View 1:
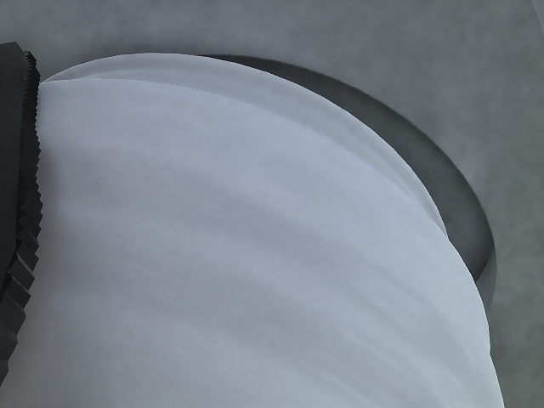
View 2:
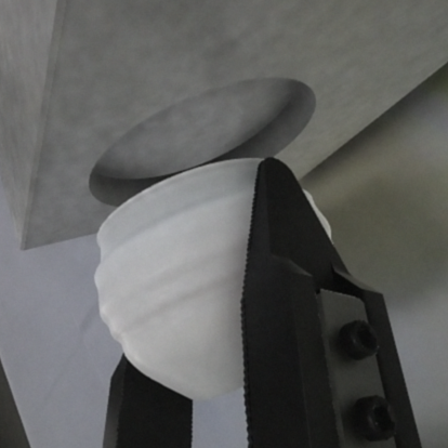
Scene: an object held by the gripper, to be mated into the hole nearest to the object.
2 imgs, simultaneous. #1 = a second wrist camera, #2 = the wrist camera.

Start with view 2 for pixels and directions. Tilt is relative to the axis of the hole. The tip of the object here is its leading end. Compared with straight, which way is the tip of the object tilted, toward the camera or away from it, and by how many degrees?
Away from the camera, 4°
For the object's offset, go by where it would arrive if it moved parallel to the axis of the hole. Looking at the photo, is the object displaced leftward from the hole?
Yes
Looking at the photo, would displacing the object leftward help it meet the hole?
No
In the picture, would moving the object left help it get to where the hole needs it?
No
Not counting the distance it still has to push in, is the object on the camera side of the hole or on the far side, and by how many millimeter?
On the far side, 7 mm.
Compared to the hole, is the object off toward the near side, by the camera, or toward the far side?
Toward the far side, 7 mm.
